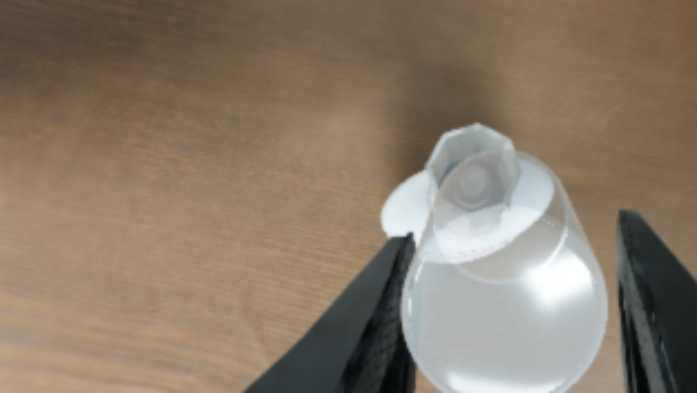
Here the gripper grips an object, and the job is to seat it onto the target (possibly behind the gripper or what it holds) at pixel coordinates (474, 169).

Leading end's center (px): [501, 216]
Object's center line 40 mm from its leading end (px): [504, 293]
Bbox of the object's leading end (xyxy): [432, 148, 569, 284]
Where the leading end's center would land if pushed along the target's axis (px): [496, 225]

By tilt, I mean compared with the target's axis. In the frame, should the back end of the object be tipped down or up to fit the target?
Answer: up

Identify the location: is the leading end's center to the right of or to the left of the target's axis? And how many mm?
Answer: Right, 6.2 mm

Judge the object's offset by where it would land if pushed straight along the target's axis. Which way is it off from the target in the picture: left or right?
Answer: Right

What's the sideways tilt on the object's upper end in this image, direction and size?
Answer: Left, 3.5°

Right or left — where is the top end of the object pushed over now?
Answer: It is pushed over to the left.

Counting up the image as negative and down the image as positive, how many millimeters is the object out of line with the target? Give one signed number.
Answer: +14.5 mm
